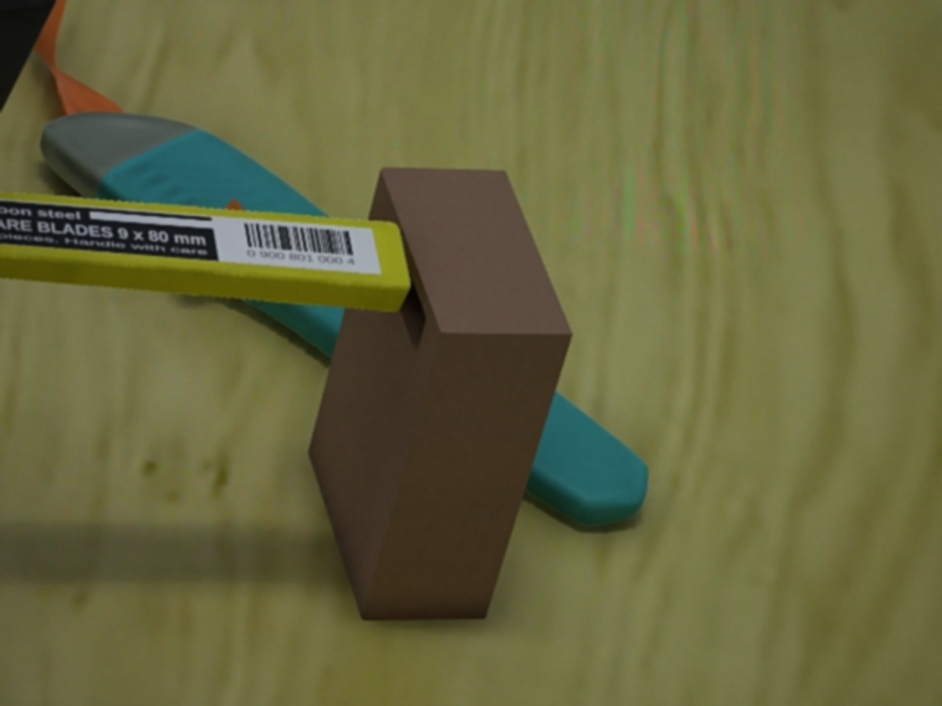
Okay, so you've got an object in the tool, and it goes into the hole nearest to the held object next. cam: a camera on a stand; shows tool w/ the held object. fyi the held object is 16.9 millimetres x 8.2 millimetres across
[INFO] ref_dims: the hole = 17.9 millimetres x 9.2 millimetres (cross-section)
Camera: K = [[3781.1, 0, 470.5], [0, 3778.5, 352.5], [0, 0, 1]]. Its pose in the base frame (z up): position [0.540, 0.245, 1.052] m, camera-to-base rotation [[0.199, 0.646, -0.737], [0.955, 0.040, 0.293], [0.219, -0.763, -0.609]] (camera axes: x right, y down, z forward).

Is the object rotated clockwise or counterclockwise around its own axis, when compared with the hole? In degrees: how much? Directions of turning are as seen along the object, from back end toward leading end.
Clockwise, 11°

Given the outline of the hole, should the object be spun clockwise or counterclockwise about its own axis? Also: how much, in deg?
Counterclockwise, 11°

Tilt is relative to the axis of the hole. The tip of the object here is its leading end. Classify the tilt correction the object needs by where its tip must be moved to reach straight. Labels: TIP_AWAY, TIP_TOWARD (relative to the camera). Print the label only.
TIP_TOWARD

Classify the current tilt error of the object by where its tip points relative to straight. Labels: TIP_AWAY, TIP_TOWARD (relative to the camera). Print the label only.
TIP_AWAY

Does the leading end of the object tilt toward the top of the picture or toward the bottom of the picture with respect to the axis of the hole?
Down

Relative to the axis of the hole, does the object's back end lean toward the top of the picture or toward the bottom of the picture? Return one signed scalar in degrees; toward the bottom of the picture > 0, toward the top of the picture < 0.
-3

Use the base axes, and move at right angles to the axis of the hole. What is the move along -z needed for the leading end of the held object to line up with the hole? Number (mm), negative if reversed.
7.5

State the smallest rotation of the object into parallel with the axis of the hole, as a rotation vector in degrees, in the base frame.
[4, 0, 1]

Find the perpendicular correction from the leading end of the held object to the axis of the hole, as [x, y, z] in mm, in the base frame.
[2.6, 0.1, -7.5]

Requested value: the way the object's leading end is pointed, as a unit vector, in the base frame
[-0.03, 1.00, -0.07]
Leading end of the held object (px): [400, 267]
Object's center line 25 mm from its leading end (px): [275, 257]
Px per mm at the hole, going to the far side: 1.6
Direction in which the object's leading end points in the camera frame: [0.93, 0.07, 0.36]
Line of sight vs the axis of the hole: 72°
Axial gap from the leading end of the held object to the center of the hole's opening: 3.1 mm
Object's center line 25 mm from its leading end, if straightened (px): [273, 265]
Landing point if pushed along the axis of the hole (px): [415, 267]
